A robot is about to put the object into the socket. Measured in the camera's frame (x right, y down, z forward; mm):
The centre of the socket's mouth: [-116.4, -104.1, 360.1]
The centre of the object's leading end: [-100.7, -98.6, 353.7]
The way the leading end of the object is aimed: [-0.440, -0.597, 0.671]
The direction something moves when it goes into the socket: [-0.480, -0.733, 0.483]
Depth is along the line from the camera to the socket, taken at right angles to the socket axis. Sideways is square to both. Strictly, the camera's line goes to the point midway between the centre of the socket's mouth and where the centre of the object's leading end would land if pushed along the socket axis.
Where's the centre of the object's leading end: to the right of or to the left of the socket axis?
Right
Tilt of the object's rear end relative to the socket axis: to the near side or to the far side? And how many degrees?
14° to the near side
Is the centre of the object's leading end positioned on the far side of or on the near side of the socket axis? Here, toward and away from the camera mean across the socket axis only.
Near side
